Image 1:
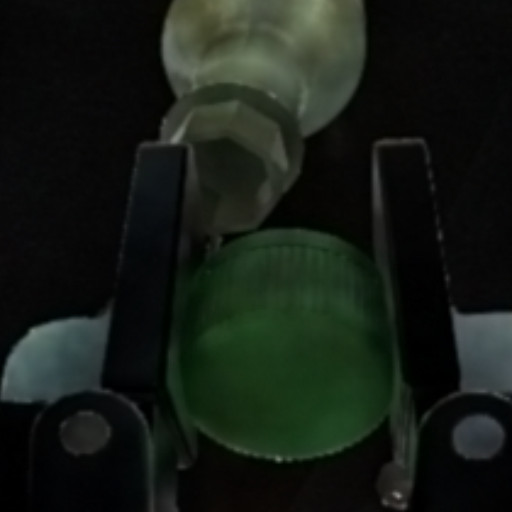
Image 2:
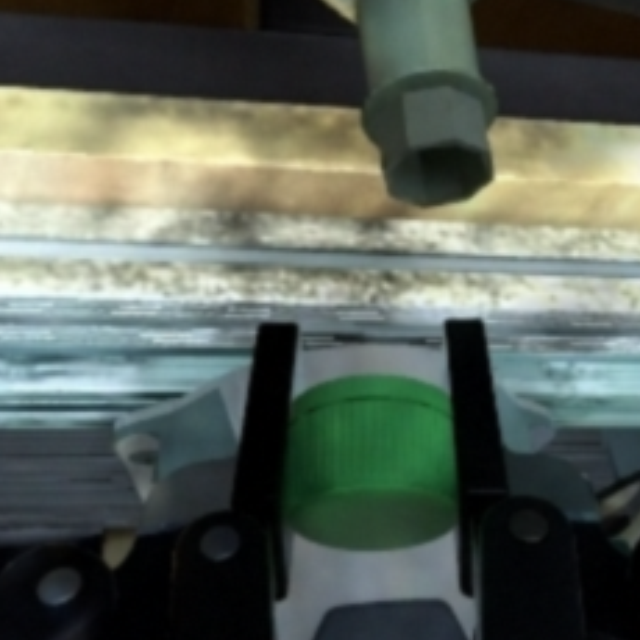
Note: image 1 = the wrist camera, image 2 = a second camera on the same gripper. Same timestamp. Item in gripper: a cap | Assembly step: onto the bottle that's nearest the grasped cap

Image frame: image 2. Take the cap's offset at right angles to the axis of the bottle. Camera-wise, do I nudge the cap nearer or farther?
nearer

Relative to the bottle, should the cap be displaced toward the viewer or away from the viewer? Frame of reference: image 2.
Toward the viewer

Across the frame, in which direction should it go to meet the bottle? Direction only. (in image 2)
right

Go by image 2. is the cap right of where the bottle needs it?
no

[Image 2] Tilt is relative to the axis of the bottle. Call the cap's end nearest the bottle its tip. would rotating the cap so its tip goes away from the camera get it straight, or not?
no

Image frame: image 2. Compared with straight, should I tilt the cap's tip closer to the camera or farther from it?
Closer to the camera.

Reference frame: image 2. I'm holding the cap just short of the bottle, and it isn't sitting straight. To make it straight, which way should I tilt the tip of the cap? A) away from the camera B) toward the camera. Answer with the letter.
B

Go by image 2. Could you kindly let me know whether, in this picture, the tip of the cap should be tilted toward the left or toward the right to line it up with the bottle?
The tip should be tilted toward the left.
